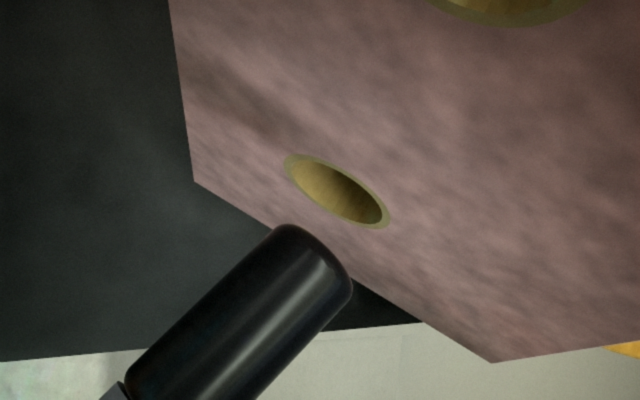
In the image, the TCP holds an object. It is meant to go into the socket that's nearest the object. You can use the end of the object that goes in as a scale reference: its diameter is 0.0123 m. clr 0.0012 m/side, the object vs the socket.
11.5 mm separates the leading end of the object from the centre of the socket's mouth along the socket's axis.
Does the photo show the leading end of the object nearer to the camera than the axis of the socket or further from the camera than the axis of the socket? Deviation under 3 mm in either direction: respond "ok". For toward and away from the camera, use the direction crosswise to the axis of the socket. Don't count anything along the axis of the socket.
nearer
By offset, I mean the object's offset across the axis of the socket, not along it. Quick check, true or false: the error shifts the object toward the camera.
True
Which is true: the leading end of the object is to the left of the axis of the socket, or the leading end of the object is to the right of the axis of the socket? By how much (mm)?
2.6 mm right
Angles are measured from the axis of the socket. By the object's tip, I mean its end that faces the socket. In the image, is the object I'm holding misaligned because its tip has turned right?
Yes
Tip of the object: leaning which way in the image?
Right
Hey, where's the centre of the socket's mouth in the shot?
(335, 193)
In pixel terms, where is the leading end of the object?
(321, 254)
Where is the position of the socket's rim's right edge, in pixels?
(380, 220)
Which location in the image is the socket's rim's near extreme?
(345, 175)
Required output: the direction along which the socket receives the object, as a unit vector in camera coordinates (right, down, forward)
[0.50, -0.80, 0.34]
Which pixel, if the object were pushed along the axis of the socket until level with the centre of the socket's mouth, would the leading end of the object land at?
(366, 179)
